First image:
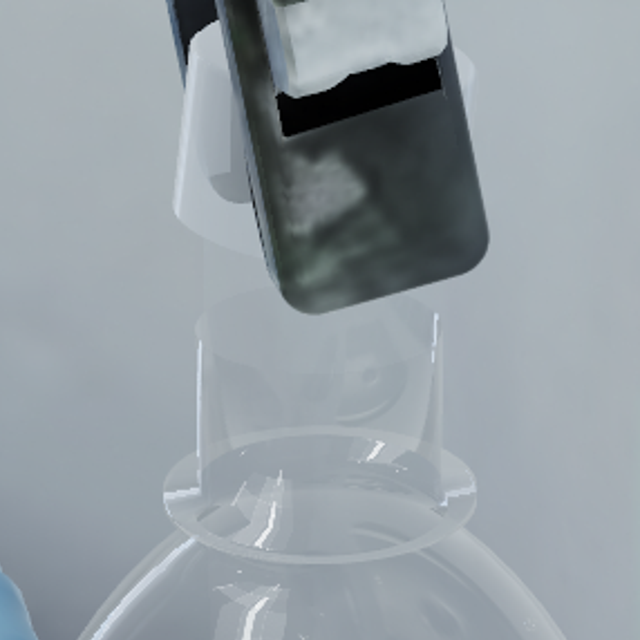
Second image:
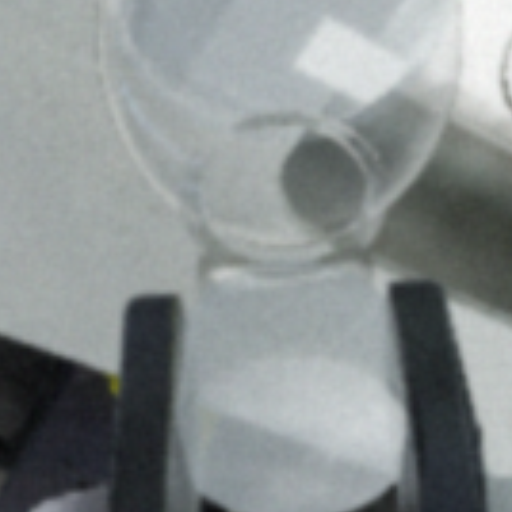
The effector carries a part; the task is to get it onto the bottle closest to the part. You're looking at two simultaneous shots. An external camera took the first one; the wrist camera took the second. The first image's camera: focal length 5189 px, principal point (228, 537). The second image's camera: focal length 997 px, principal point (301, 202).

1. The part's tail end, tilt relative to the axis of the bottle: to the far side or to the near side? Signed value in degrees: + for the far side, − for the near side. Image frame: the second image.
-7
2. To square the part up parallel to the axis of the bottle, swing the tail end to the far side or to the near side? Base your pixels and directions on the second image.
Far side
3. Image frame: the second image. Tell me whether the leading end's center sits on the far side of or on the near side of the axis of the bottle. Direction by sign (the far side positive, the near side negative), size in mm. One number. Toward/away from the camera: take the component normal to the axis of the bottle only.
0.3
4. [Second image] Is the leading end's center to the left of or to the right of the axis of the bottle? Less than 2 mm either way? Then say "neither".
neither
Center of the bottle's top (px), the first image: (319, 482)
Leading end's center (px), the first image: (316, 218)
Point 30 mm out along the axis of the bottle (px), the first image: (317, 214)
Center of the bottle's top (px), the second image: (283, 204)
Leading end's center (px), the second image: (291, 347)
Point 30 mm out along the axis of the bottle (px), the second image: (287, 347)
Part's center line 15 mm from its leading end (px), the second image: (294, 428)
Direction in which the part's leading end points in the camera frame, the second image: [-0.03, -0.54, 0.84]
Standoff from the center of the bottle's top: 29.8 mm
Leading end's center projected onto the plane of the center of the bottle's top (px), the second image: (287, 206)
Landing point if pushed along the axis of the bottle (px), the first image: (318, 484)
